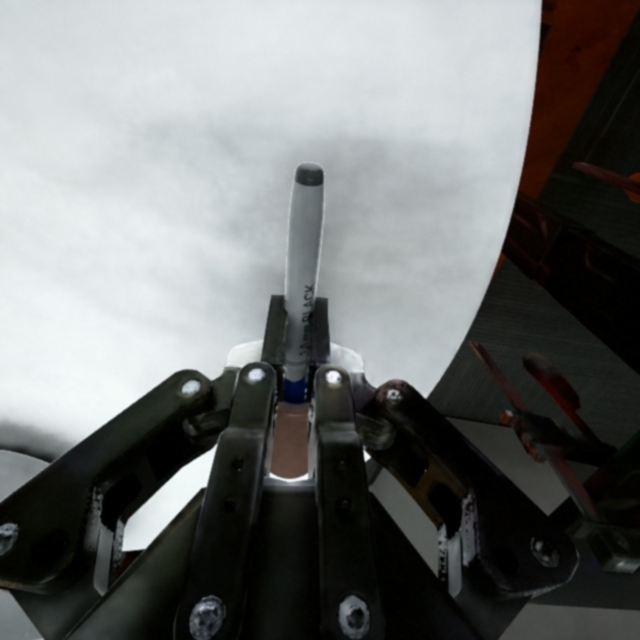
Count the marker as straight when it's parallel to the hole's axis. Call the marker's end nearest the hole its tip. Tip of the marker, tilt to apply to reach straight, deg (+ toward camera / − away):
10.6°
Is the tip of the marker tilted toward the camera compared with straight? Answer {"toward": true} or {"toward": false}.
{"toward": false}
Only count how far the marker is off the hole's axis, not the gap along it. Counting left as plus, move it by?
-1.5 mm
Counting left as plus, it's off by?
1.5 mm
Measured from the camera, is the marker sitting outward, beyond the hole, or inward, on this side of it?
Outward
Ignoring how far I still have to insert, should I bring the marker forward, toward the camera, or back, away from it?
I should bring it forward.
